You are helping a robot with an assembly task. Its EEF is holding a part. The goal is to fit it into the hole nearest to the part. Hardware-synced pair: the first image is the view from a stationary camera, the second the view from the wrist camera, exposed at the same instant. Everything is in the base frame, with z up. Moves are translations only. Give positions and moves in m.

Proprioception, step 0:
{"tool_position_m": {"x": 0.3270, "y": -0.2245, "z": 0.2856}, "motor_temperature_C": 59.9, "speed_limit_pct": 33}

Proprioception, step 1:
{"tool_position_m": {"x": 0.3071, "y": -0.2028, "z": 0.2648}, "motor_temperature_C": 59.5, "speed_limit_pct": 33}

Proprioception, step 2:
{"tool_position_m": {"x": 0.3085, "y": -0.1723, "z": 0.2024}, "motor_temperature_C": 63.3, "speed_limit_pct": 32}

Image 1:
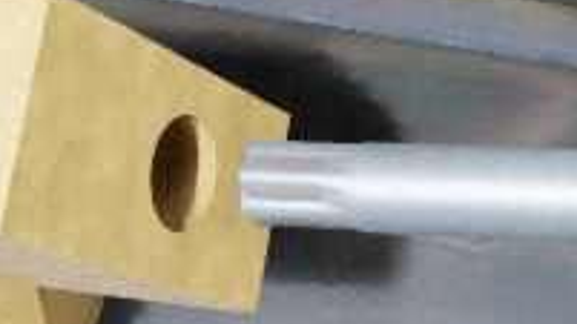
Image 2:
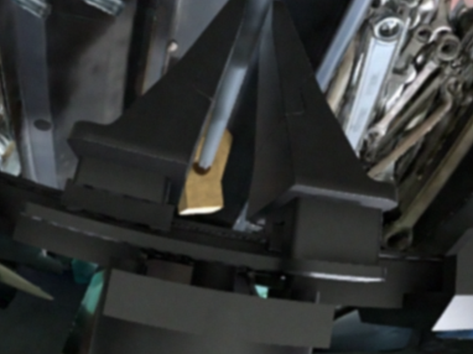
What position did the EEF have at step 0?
{"x": 0.3270, "y": -0.2245, "z": 0.2856}

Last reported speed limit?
32%
